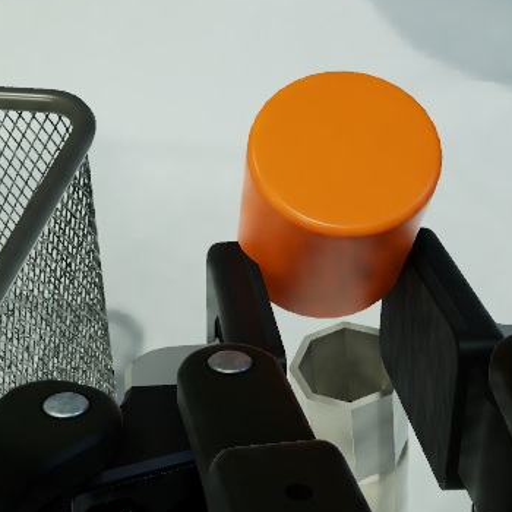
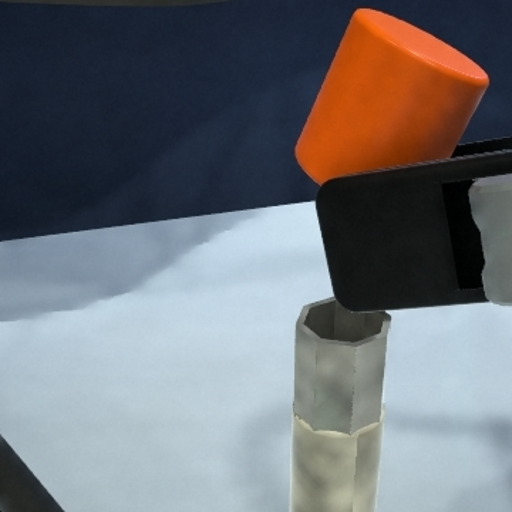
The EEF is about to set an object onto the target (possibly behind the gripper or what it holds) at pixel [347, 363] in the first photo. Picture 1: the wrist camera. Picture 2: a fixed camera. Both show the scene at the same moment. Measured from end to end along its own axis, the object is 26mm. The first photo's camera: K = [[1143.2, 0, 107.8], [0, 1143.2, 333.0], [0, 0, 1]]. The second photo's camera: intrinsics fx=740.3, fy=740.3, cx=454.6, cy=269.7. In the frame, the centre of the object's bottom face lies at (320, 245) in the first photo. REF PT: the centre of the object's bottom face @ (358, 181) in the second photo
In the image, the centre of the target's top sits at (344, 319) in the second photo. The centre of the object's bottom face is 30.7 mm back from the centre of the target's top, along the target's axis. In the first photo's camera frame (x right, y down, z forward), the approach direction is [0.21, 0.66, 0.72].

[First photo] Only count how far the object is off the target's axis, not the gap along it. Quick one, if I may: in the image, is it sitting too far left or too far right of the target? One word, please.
left
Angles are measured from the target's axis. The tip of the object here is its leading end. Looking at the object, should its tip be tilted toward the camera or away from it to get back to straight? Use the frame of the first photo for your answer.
toward
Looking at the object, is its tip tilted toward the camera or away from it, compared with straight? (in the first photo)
away
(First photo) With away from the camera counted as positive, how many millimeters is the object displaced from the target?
-2.8 mm
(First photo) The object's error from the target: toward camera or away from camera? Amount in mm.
Toward camera, 2.8 mm.
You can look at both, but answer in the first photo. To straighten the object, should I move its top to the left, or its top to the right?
Top to the left
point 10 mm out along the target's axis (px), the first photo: (343, 323)
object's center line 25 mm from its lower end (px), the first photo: (343, 153)
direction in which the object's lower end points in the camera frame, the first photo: [0.05, 0.39, 0.92]
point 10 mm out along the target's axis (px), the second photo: (346, 275)
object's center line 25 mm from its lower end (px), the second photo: (421, 51)
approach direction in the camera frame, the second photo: [-0.11, 0.88, 0.46]
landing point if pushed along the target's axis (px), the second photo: (350, 329)
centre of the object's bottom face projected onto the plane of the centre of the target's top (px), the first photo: (334, 377)
